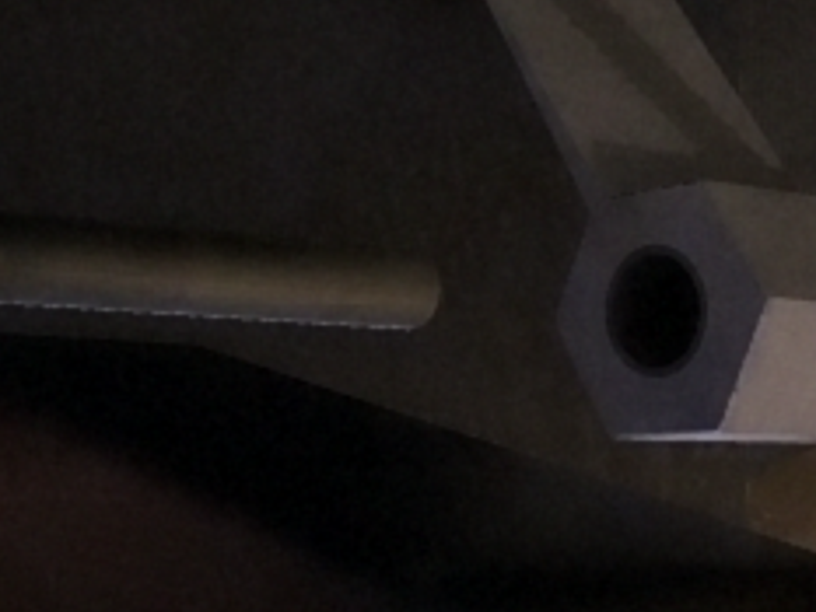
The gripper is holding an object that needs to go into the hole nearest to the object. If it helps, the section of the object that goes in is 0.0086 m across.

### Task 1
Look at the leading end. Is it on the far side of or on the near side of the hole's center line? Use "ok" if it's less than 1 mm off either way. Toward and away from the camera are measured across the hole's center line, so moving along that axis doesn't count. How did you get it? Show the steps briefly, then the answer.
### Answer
Leading end at (416, 289), hole at (654, 310)
Gap along the axis ≈ 31.2 mm
Pushed straight in, it lands at (610, 305)
Its miss has a component of 44.3 px to the far side
Scale that way ≈ 6.54 px/mm
Offset = 44.3 / 6.54 = 6.8 mm
Answer: far side
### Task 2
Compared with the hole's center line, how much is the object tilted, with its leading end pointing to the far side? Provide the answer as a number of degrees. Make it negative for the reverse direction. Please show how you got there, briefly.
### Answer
Leading end at (416, 289)
50 mm back along its center line: (20, 257)
If it were straight, that would be at (21, 257)
The difference has a component of 1.1 px to the far side
At about 5.52 px/mm, that's 1.1 / 5.52 = 0.2 mm
Its tail end leans asin(0.2 / 50) = 0° that way
Answer: 0
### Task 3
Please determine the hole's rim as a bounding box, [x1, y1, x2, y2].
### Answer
[612, 253, 699, 367]
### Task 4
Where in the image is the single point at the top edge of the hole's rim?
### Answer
(657, 253)
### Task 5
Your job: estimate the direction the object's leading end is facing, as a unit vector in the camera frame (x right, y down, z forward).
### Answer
[0.79, 0.16, 0.60]
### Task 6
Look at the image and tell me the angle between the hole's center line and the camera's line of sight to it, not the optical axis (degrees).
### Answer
41°
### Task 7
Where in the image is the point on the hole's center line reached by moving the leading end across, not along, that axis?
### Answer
(459, 294)
